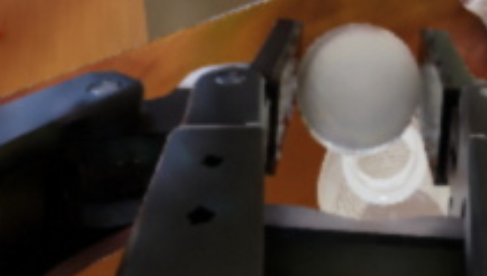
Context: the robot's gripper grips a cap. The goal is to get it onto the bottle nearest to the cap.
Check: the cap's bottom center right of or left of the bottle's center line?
left

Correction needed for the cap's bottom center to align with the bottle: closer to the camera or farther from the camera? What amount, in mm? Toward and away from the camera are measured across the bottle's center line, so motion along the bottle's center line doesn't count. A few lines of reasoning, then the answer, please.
Bottom at [357, 94], bottle at [381, 146]
Gap along the axis ≈ 57.8 mm
Pushed straight on, it lands at [375, 161]
Its miss has a component of 13.3 px closer to the camera
Scale that way ≈ 2.9 px/mm
Offset = 13.3 / 2.9 = 4.6 mm
Answer: 4.6 mm farther

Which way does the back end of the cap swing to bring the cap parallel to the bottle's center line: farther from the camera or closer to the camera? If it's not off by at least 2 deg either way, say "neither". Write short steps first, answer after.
If it were straight, the cap would be seen about 24° from end-on
It's seen about 10° from end-on
Its back end leans 24 - 10 = 14° closer to the camera, so its bottom points farther from the camera
Answer: farther
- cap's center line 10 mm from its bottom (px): [358, 86]
